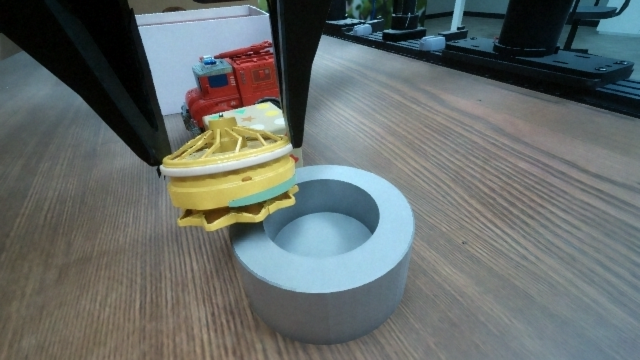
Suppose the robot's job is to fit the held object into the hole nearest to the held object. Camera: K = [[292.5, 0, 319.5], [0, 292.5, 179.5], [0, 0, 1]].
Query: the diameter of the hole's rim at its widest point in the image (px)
117 px
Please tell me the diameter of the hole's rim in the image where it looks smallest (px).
78 px
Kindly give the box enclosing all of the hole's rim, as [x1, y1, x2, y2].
[263, 179, 379, 257]
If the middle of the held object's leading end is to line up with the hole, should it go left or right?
right
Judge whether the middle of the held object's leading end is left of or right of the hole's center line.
left
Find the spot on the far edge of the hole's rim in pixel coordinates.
(310, 180)
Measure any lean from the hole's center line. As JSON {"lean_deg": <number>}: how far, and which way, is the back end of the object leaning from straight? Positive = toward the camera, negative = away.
{"lean_deg": -19}
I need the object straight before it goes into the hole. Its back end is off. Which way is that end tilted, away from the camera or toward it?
Away from the camera.
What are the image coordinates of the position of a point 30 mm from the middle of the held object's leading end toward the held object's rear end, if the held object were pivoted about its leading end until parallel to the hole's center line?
(224, 140)
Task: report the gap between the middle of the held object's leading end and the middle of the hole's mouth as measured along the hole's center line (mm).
10.0 mm
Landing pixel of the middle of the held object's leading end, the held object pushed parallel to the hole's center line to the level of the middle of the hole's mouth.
(246, 222)
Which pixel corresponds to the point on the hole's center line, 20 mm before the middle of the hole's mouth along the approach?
(318, 175)
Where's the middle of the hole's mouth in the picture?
(320, 211)
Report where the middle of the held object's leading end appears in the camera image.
(241, 204)
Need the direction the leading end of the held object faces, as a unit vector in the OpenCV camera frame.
[0.14, 0.95, 0.28]
